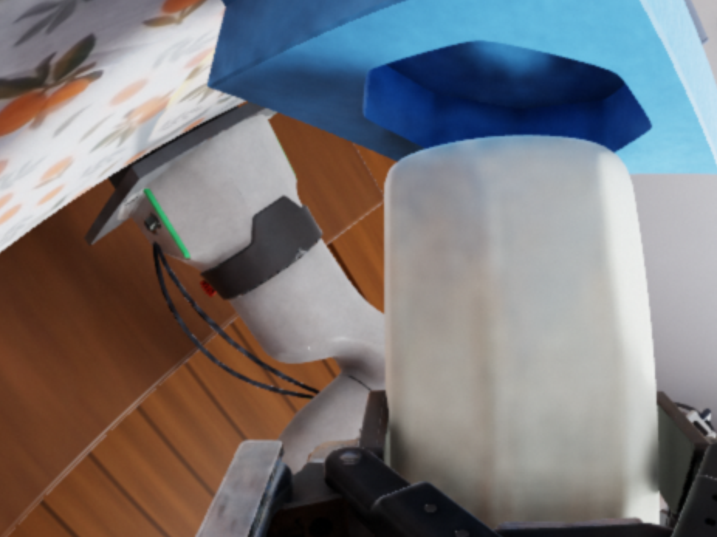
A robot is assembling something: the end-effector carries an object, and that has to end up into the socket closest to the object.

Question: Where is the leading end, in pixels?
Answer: (503, 162)
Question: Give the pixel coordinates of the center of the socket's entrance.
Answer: (503, 116)
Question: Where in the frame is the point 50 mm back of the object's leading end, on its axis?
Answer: (515, 339)
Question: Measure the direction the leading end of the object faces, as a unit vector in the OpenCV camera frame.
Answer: [-0.08, -0.98, -0.20]
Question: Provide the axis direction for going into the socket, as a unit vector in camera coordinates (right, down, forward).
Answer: [0.10, -0.99, -0.10]
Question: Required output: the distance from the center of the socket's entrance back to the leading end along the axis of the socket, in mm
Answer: 6 mm
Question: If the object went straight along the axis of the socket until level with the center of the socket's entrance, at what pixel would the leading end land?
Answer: (504, 142)
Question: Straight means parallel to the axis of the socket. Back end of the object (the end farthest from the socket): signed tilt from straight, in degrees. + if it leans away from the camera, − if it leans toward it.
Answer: 6.8°
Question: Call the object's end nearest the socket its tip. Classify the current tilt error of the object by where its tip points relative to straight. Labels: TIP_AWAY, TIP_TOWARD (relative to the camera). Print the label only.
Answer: TIP_TOWARD
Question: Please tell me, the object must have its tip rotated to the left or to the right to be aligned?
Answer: To the right.
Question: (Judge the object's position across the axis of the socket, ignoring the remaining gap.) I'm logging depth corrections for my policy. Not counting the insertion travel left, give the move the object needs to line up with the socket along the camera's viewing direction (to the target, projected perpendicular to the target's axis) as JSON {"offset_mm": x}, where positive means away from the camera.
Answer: {"offset_mm": -19}
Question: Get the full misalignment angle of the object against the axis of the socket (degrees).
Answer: 11.4°
